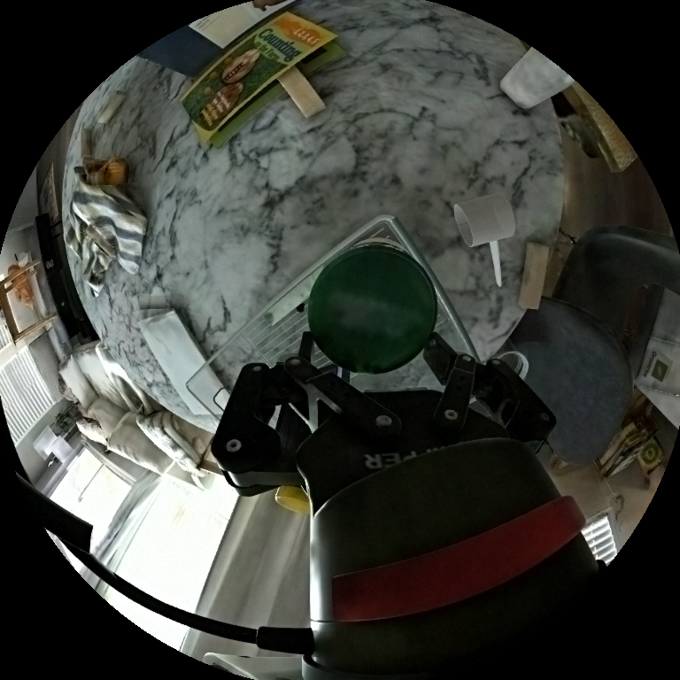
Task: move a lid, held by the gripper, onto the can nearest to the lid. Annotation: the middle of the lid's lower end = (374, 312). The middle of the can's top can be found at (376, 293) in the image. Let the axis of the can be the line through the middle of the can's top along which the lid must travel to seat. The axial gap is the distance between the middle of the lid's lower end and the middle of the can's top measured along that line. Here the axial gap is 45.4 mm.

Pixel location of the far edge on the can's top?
(370, 338)
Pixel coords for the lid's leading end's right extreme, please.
(434, 317)
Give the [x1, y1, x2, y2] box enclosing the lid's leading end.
[308, 245, 434, 370]
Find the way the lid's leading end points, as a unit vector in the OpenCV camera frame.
[-0.05, -0.37, 0.93]
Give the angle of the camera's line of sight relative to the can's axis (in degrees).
18 degrees
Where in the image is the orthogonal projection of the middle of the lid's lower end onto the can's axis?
(373, 314)
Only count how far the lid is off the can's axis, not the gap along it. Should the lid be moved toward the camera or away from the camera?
away from the camera
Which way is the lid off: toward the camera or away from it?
Toward the camera, 1.7 mm.
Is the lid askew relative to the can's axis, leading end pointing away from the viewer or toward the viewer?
Away
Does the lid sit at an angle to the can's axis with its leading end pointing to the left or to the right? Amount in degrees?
Left, 12 degrees
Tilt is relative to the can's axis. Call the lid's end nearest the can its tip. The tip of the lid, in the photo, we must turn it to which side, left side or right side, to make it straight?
right
